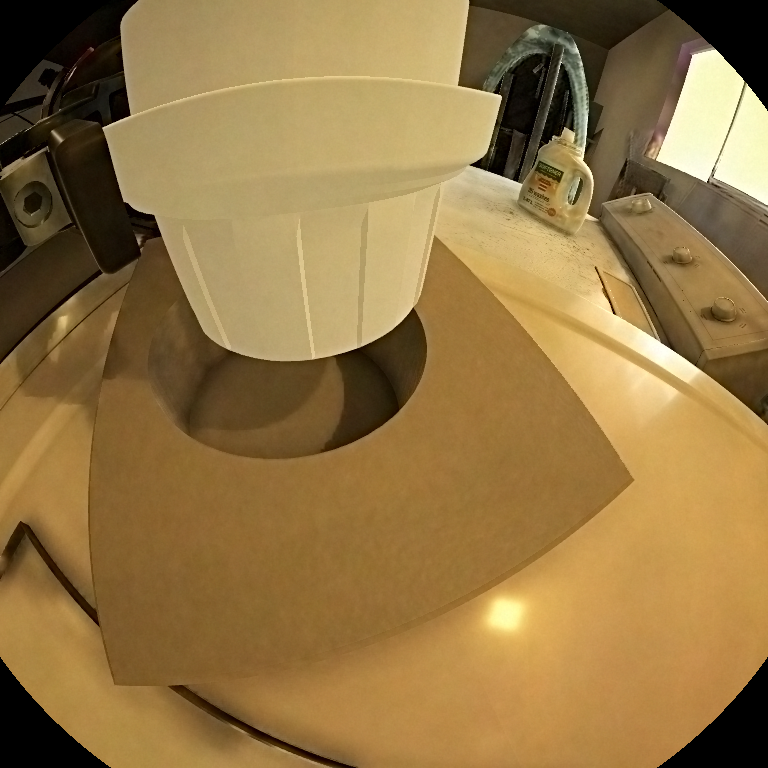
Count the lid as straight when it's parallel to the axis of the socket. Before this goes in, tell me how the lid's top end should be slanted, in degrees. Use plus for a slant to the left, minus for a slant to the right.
-5.4°

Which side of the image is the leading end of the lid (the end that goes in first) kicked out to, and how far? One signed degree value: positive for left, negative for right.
-5.4°

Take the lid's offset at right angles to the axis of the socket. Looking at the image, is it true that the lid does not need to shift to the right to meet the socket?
Yes

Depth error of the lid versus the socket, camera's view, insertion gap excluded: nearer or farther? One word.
farther

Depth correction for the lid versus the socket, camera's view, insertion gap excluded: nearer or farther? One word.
nearer

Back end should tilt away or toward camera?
away

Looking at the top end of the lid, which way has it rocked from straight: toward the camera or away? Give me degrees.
Toward the camera, 2.2°
